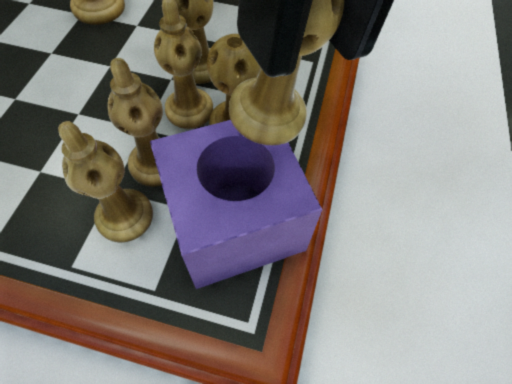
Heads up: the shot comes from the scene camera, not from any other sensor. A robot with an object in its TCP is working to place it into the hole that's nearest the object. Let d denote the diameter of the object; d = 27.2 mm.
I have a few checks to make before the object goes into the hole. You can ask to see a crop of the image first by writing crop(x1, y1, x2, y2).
crop(130, 10, 370, 250)
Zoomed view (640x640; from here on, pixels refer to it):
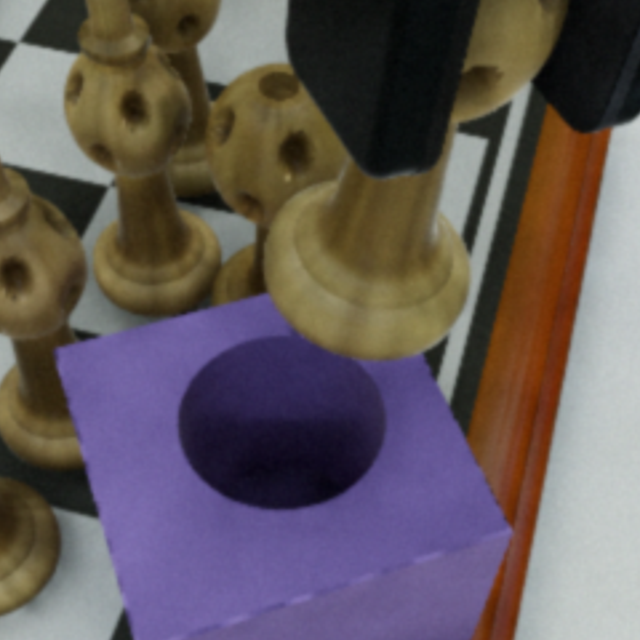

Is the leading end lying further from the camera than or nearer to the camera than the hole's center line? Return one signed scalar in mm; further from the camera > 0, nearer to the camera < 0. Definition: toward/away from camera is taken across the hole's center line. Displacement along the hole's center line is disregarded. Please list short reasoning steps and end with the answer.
Leading end at (363, 282), hole at (282, 418)
Gap along the axis ≈ 19.4 mm
Pushed straight in, it lands at (356, 369)
Its miss has a component of 49.8 px further from the camera
Scale that way ≈ 5.56 px/mm
Offset = 49.8 / 5.56 = 9.0 mm
So: 9.0

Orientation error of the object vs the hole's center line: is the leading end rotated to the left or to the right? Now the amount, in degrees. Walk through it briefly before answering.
Leading end at (363, 282)
10 mm back along its center line: (379, 229)
If it were straight, that would be at (367, 228)
The difference has a component of 12.2 px to the right
At about 8.05 px/mm, that's 12.2 / 8.05 = 1.5 mm
Its top leans asin(1.5 / 10) = 9° that way, so its leading end points to the left
So: Left, 9°
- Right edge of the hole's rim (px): (386, 420)
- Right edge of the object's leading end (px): (461, 294)
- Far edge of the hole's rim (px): (285, 335)
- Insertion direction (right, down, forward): [-0.02, 0.50, 0.87]
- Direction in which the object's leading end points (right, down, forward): [-0.18, 0.48, 0.86]
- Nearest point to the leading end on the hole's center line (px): (278, 334)
